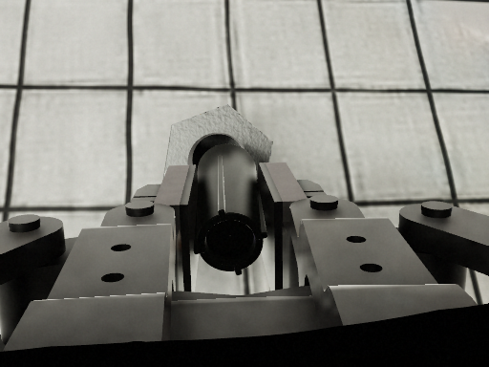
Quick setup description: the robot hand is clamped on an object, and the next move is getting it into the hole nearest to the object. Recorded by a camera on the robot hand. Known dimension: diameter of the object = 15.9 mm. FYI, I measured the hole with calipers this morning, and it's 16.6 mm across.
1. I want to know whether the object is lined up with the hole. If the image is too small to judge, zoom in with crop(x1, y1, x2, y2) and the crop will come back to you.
crop(110, 40, 310, 240)
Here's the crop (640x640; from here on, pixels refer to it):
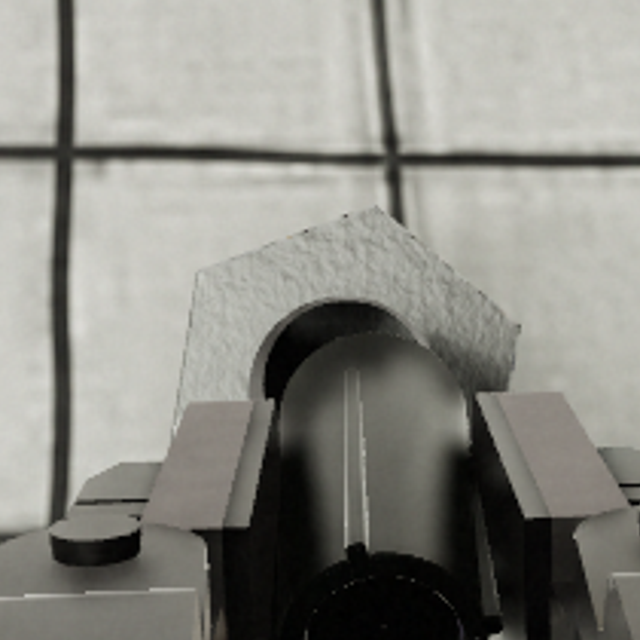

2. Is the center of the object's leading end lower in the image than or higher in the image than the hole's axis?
lower

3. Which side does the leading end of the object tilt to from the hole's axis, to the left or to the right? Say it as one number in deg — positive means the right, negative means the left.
-1

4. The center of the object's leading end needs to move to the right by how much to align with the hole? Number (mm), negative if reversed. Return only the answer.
-2.5

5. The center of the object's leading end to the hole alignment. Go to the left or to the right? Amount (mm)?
2.5 mm left

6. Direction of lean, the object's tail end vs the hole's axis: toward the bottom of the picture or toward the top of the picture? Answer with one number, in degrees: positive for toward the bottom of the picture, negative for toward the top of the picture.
18

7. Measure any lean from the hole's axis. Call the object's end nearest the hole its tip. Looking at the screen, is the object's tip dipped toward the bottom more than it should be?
No

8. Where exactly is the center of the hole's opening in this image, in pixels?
(344, 392)

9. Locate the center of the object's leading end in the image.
(373, 420)

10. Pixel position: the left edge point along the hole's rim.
(248, 392)

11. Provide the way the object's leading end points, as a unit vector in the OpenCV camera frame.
[-0.05, -0.37, 0.93]

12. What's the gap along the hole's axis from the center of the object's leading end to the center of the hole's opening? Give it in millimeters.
Hard to tell from nearly end-on: probably 1 to 18 mm. A look from the side would help.

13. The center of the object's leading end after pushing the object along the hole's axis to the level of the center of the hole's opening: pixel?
(372, 418)
